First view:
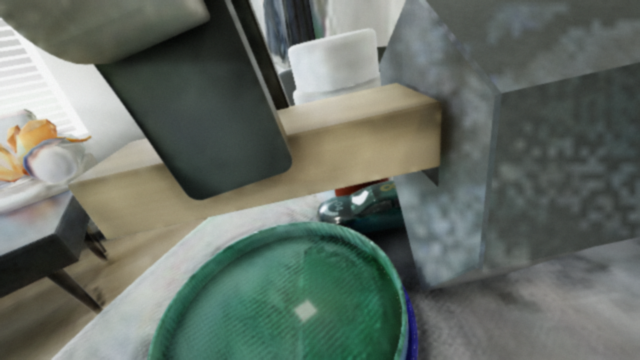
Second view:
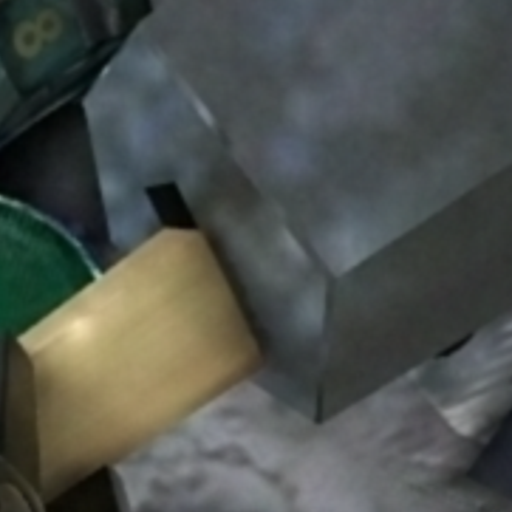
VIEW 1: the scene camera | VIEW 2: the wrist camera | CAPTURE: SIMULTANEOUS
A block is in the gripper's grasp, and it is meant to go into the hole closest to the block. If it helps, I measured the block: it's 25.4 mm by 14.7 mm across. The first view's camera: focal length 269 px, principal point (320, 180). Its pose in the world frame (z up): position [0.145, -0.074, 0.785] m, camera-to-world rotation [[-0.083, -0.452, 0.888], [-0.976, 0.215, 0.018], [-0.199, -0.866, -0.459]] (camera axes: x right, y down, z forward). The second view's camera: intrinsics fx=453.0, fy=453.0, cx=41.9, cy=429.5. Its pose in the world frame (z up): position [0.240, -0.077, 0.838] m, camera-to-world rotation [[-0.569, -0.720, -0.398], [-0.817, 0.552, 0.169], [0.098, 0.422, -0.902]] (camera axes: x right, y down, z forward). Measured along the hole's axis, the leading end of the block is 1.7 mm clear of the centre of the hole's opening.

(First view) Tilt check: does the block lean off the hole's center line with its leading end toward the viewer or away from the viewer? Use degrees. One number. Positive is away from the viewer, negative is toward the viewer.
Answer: 1

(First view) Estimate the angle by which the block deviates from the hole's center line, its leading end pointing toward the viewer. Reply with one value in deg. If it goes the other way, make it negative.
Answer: -1

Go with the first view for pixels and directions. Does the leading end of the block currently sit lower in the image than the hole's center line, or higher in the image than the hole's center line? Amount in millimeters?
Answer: 5.3 mm higher

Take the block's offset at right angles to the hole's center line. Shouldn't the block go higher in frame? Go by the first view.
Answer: No

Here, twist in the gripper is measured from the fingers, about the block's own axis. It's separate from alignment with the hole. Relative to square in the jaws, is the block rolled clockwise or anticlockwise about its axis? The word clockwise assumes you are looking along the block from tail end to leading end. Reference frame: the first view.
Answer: anticlockwise

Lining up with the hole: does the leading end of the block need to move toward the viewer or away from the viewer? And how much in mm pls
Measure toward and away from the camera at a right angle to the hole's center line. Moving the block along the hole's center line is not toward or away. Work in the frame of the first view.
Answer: 8.0 mm away

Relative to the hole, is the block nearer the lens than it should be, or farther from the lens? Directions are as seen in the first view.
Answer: Nearer
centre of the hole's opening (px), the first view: (415, 140)
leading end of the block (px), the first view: (416, 119)
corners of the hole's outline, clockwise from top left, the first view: (397, 102), (438, 126), (438, 187), (401, 150)
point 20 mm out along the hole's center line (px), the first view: (346, 155)
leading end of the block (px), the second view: (217, 294)
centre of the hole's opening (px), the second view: (193, 255)
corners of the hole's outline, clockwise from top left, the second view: (143, 188), (175, 181), (245, 326), (205, 309)
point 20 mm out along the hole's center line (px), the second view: (99, 322)
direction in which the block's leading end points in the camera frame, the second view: [0.81, -0.56, -0.17]
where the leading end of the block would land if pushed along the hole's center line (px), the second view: (226, 287)
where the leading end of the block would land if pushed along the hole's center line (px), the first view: (423, 118)

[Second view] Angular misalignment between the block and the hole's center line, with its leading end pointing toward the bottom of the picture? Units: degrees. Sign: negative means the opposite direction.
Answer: -1
